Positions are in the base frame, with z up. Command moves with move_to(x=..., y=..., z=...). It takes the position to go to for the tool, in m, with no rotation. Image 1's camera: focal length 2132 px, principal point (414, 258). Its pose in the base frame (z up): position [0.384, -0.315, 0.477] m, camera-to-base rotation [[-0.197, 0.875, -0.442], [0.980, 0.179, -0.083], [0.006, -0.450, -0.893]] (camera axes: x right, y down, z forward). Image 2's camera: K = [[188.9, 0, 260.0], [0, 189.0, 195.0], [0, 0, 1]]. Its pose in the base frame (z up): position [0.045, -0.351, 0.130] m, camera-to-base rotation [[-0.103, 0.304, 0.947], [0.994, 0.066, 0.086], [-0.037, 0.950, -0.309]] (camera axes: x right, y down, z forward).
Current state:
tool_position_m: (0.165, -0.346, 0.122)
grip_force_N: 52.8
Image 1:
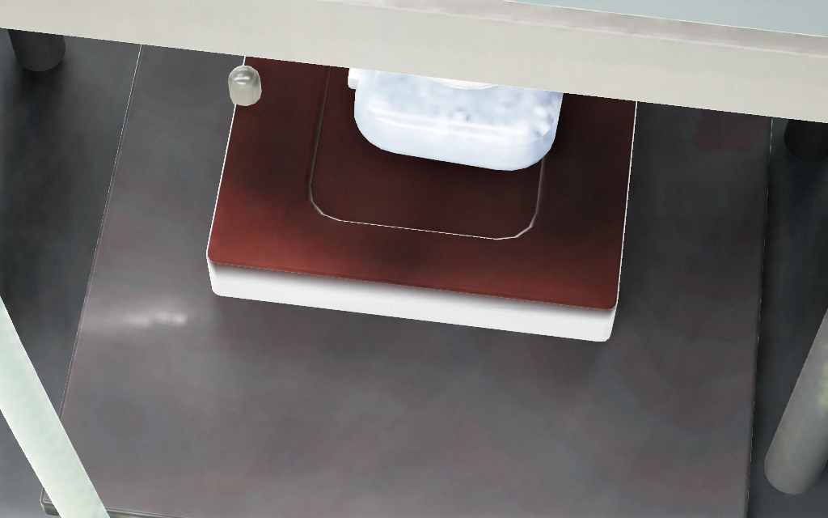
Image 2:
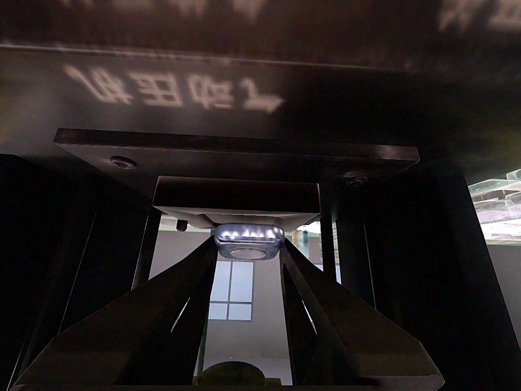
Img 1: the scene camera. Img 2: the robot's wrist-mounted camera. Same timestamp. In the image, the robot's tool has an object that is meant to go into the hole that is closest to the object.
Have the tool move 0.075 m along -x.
move_to(x=0.090, y=-0.346, z=0.122)
